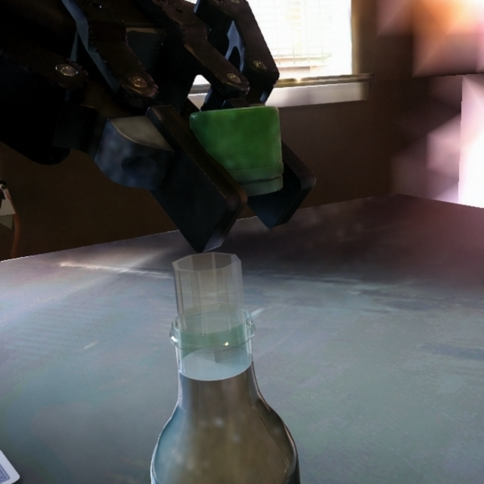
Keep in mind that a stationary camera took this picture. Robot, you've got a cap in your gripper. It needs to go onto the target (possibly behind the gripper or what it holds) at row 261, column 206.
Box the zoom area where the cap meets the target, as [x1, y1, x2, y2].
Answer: [90, 100, 320, 330]
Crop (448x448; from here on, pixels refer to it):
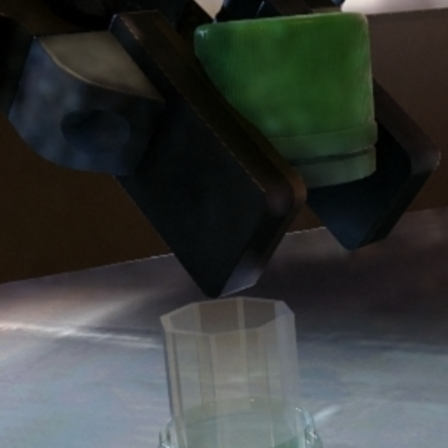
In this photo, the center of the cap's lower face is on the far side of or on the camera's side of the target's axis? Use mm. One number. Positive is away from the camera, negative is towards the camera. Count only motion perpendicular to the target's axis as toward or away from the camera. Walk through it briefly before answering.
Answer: Leading end at [292, 175], target at [226, 315]
Gap along the axis ≈ 19.7 mm
Pushed straight on, it lands at [302, 302]
Its miss has a component of 5.8 px away from the camera
Scale that way ≈ 1.85 px/mm
Offset = 5.8 / 1.85 = 3.1 mm
=> 3.1
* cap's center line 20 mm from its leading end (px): [281, 38]
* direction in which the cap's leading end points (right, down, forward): [0.08, 0.96, 0.26]
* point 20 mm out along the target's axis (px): [213, 183]
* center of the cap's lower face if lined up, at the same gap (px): [214, 185]
